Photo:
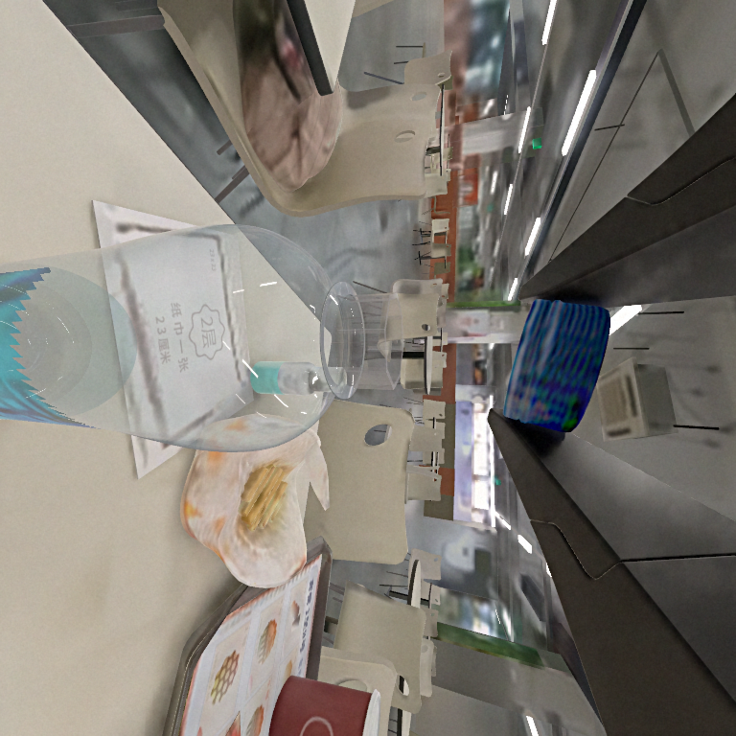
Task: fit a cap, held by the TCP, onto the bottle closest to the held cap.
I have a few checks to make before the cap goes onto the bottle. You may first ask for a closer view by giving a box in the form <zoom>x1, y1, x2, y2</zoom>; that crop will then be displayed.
<zoom>280, 100, 650, 470</zoom>
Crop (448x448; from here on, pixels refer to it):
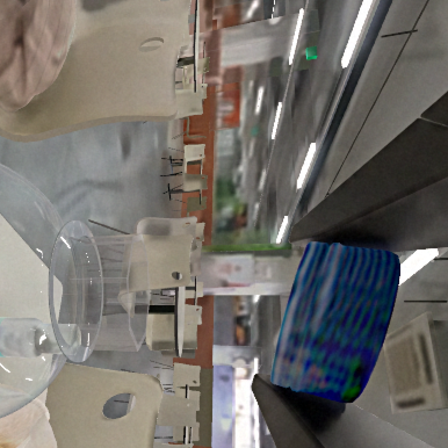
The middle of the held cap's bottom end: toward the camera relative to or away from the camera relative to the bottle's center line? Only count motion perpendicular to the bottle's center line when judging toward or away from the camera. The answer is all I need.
Away
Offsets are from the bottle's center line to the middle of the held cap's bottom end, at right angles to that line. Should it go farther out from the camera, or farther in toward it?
Farther in toward the camera, 7.0 mm.
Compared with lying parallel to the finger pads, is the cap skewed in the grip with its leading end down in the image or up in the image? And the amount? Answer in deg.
0 degrees
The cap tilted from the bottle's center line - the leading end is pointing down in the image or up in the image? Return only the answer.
Up
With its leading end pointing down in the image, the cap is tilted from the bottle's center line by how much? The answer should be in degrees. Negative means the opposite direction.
-12
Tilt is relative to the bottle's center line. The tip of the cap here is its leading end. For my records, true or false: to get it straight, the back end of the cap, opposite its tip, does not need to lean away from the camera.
False
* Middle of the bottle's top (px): x=139, y=292
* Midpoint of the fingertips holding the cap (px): x=284, y=303
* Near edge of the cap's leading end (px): x=284, y=311
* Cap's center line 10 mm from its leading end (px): x=342, y=324
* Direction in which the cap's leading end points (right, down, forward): [-0.83, -0.24, 0.50]
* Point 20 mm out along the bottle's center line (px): x=231, y=291
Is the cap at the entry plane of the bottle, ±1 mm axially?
No
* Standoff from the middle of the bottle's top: 33.0 mm
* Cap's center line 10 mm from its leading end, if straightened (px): x=340, y=314
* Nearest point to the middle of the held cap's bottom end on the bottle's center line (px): x=298, y=291
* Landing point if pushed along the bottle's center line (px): x=145, y=312
